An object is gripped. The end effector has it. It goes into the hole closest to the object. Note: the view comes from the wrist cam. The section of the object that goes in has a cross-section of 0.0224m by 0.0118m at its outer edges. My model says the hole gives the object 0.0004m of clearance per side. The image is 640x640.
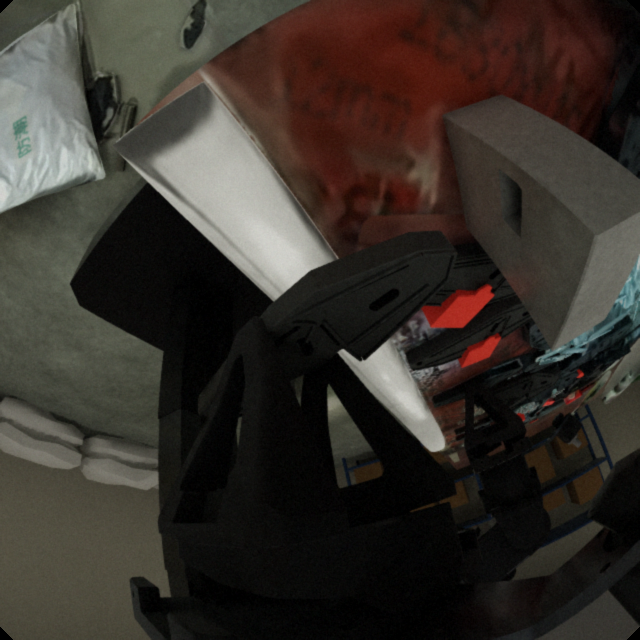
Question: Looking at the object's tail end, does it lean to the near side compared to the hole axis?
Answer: No
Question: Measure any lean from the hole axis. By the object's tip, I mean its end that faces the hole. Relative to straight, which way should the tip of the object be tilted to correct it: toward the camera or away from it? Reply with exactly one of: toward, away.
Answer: away
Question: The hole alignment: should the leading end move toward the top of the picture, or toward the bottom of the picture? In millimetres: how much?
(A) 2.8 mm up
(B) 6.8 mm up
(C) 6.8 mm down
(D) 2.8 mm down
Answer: A
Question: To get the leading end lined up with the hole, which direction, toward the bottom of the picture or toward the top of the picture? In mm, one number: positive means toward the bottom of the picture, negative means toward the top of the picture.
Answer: -2.8
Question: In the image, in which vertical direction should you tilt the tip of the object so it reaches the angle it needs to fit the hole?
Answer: Down
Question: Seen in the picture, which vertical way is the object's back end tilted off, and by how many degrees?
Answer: Down, 11°
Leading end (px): (449, 241)
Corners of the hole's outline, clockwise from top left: (498, 168), (521, 187), (520, 238), (501, 217)
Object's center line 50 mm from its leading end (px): (336, 323)
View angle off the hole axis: 64°
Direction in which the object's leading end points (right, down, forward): [0.72, -0.54, -0.44]
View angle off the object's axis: 88°
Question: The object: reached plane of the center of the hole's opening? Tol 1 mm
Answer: No
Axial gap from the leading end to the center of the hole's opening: 26.8 mm
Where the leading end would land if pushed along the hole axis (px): (514, 211)
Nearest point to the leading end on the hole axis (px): (445, 234)
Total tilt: 15°
